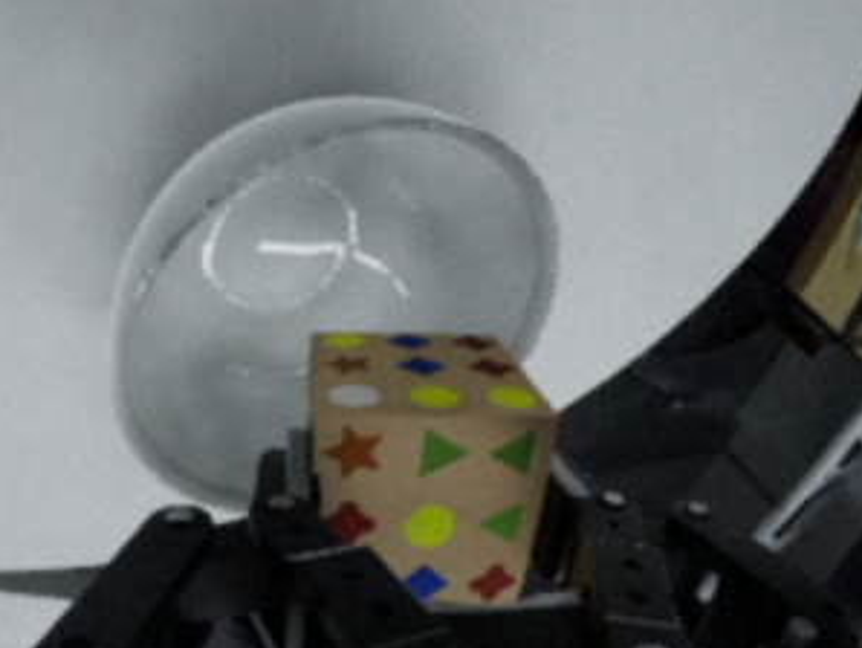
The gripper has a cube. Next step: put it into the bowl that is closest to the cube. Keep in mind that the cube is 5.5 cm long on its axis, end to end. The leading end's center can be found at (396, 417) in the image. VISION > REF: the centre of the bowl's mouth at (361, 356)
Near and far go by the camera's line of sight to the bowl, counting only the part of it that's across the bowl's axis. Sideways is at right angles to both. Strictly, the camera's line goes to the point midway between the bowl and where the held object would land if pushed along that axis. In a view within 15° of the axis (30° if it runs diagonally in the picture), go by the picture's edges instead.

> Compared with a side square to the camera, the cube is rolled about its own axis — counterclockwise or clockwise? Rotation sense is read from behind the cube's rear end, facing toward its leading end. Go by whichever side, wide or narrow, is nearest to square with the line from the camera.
Clockwise

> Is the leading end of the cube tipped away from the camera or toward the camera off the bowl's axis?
Away

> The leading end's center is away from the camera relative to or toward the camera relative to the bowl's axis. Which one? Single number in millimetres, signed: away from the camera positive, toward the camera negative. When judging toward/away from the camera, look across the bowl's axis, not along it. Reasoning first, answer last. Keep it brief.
Leading end at (396, 417), bowl at (361, 356)
Gap along the axis ≈ 19.9 mm
Pushed straight in, it lands at (367, 375)
Its miss has a component of 18.0 px away from the camera
Scale that way ≈ 2.07 px/mm
Offset = 18.0 / 2.07 = 8.7 mm
=> +8.7
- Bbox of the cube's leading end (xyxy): [305, 330, 492, 492]
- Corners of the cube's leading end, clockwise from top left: (309, 330), (492, 333), (469, 491), (305, 492)
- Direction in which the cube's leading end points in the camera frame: [0.04, -0.32, 0.95]
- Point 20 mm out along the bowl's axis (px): (392, 398)
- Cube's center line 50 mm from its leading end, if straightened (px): (484, 546)
